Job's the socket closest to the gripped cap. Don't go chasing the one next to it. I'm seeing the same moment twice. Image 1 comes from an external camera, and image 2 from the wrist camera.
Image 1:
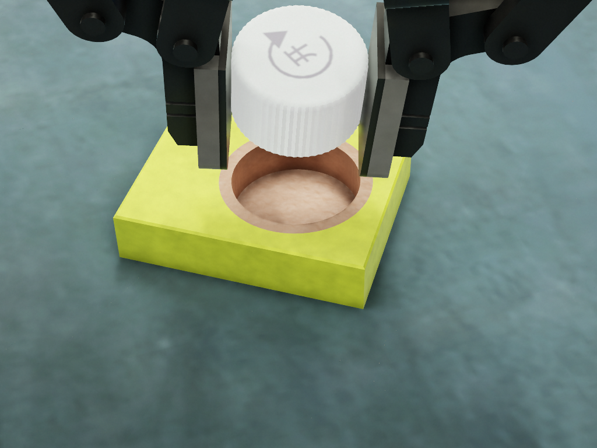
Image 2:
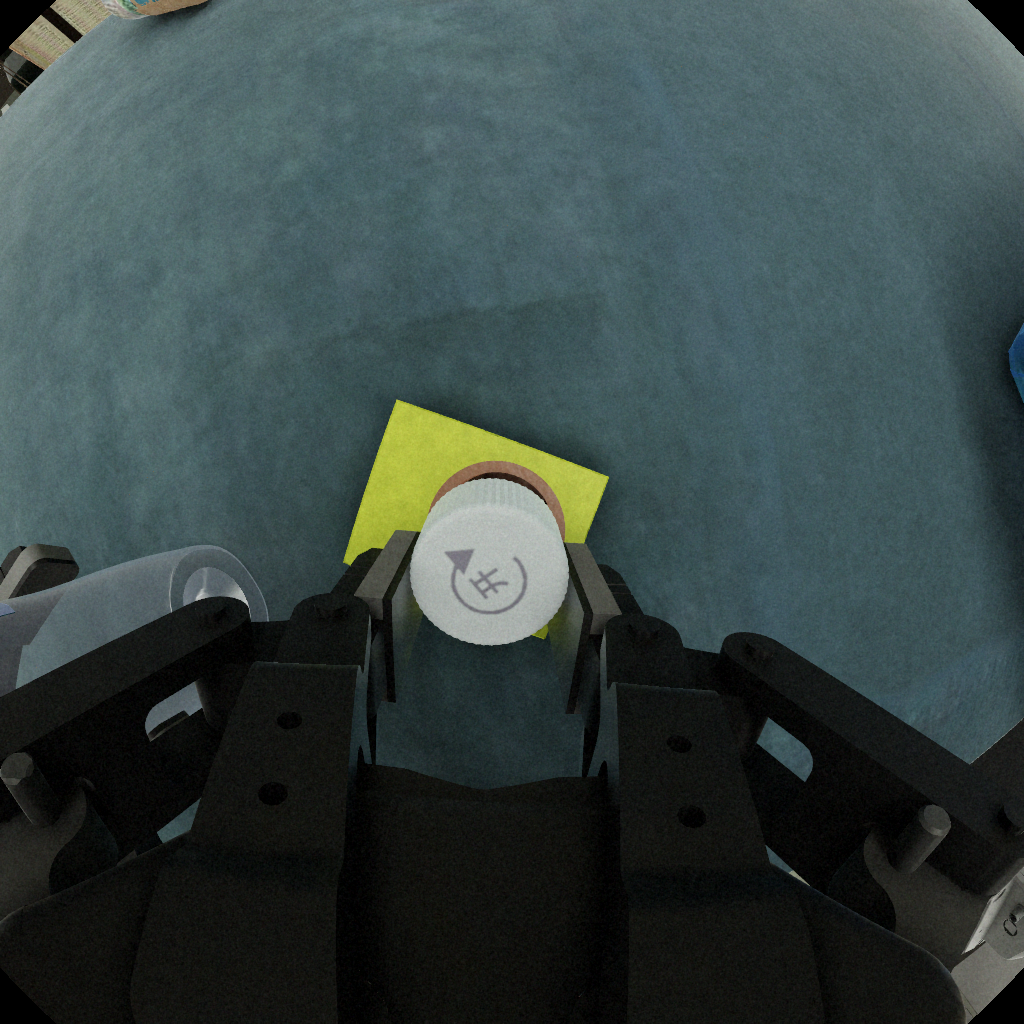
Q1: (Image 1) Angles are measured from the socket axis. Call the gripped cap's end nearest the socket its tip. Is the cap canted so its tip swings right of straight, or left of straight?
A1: Left
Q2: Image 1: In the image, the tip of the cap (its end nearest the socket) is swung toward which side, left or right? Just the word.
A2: left
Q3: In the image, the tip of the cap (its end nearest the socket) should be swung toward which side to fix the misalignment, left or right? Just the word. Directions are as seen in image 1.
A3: right
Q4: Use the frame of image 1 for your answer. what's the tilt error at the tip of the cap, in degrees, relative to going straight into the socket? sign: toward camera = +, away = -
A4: -13°
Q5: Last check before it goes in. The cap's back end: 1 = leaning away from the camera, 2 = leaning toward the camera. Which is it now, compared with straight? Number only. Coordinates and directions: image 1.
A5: 2
